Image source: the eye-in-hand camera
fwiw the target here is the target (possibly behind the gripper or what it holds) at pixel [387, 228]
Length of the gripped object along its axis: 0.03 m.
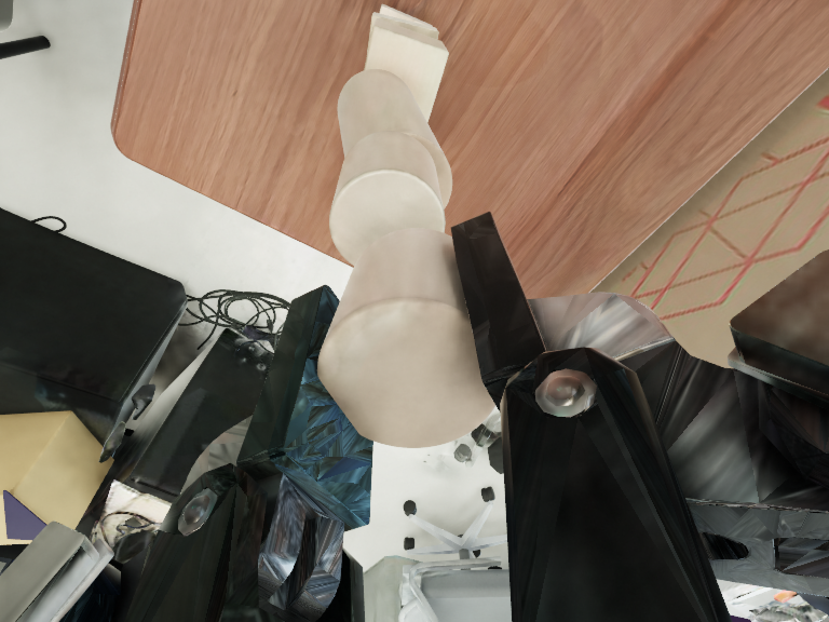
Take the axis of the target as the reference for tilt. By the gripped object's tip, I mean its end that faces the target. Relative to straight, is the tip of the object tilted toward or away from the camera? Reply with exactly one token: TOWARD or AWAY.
AWAY
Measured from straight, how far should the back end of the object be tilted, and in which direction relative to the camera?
9°, away from the camera
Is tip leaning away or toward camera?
away
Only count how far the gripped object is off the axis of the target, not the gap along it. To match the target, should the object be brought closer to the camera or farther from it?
Closer
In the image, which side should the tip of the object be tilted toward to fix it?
Left
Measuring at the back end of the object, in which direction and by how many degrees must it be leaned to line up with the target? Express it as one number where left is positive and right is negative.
-4°
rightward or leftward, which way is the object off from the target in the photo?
rightward
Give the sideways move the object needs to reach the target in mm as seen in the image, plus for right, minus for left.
-6.8 mm
